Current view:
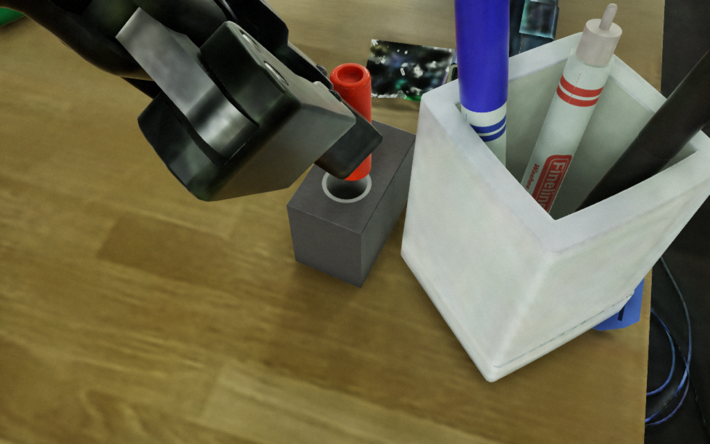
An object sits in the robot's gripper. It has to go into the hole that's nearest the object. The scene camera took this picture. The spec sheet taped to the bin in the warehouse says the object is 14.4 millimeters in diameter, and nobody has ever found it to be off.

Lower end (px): [352, 167]
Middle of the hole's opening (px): [346, 182]
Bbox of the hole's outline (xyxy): [326, 166, 367, 199]
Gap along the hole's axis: 6.1 mm
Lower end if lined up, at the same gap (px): [346, 173]
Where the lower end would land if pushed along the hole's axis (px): [352, 177]
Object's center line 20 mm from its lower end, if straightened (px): [352, 131]

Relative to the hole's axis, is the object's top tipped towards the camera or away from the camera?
Away

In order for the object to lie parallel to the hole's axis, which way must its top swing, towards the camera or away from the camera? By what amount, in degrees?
3° towards

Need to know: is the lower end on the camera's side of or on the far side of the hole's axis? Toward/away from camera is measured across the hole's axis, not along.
Far side

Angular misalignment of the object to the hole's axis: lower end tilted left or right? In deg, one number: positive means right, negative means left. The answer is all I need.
0

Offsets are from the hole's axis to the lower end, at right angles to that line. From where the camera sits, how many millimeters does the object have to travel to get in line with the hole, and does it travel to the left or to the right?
2.3 mm, to the left
